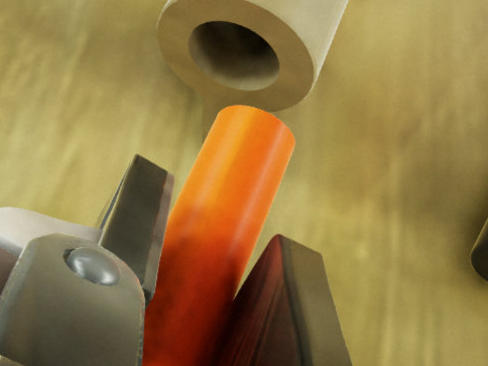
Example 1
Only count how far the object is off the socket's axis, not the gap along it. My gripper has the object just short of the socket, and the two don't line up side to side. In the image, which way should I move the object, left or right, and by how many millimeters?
Left, 8.9 mm
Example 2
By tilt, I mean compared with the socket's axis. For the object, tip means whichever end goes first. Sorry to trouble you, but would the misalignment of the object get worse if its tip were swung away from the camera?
No
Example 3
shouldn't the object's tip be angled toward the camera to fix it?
no
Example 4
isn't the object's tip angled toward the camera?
yes
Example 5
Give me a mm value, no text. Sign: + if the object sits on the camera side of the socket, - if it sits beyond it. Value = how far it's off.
-2.1
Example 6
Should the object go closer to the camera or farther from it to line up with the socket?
Closer
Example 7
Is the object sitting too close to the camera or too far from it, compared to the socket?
Too far
